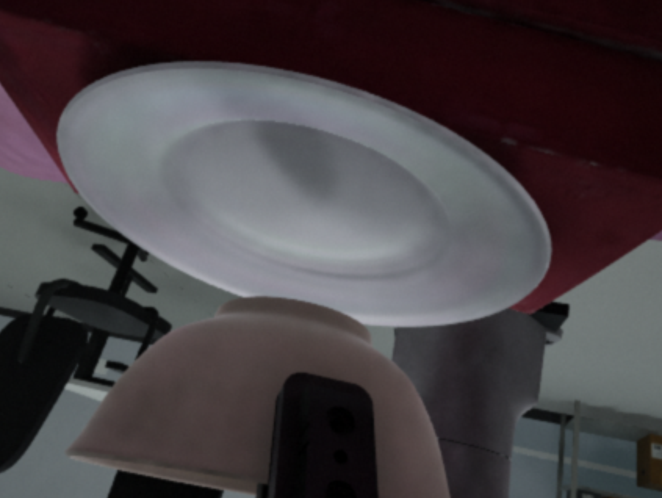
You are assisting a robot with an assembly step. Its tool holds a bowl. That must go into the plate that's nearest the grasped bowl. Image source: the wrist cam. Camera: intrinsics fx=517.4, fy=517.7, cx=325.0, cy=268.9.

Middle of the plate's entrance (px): (296,242)
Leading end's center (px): (294,328)
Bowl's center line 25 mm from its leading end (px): (281,397)
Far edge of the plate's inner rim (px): (281,306)
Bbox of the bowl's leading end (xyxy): [216, 295, 372, 353]
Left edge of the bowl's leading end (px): (216,312)
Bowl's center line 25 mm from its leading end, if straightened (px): (275,397)
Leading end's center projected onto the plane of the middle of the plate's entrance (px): (316,248)

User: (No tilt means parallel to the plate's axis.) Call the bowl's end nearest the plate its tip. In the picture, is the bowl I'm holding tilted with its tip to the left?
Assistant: Yes

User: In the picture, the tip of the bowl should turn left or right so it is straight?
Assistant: right

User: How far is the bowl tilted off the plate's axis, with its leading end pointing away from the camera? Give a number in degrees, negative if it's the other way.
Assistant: 3

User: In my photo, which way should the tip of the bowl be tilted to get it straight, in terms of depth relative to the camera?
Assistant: Toward the camera

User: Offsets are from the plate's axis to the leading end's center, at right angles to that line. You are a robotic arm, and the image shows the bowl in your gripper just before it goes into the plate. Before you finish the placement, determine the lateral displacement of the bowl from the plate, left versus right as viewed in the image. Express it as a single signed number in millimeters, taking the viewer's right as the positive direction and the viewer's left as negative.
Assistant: +7.9 mm

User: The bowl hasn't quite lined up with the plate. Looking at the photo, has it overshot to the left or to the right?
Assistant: It has overshot to the right.
